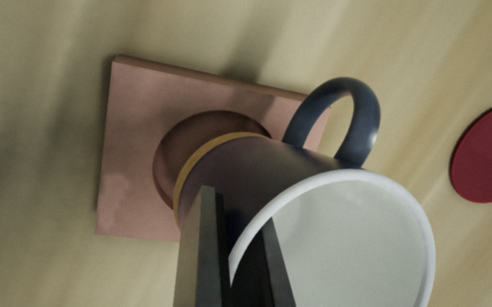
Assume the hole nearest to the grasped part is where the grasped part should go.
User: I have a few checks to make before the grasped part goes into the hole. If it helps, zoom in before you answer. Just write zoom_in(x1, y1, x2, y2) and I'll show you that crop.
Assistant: zoom_in(80, 7, 380, 307)
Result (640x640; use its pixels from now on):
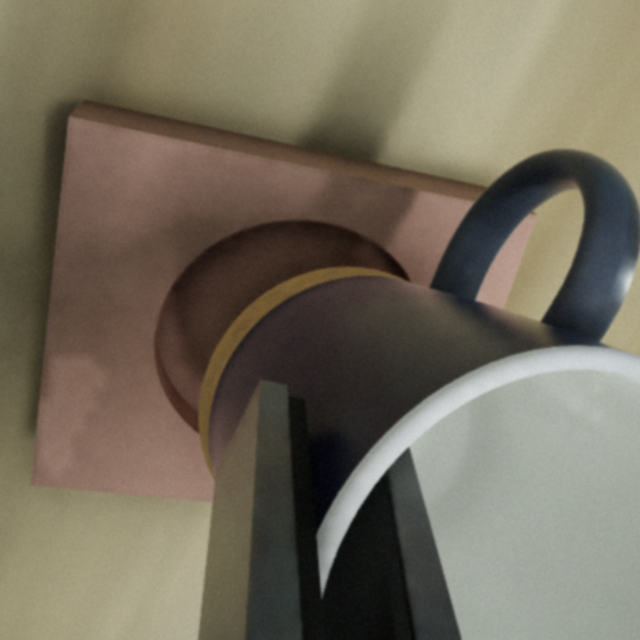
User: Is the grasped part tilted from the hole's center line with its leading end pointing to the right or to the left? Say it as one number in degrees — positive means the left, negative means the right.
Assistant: 12
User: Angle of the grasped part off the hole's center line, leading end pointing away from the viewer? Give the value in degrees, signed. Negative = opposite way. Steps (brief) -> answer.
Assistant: Leading end at (341, 406)
50 mm back along its center line: (414, 475)
If it were straight, that would be at (377, 533)
The difference has a component of 38.7 px toward the viewer
At about 3.68 px/mm, that's 38.7 / 3.68 = 10.5 mm
Its rear end leans asin(10.5 / 50) = 12° that way, so its leading end points away from the viewer
Final answer: 12
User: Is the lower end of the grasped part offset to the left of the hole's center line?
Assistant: No
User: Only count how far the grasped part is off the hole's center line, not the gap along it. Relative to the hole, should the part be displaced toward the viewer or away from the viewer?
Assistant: Toward the viewer
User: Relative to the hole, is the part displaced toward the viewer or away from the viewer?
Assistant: Away from the viewer
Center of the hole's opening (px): (293, 349)
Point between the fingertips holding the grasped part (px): (304, 444)
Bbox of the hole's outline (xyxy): [154, 220, 425, 460]
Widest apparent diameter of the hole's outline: 272 px
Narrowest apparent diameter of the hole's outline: 238 px
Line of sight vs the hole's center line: 28°
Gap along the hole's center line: 20.0 mm
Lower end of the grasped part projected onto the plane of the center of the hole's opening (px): (331, 370)
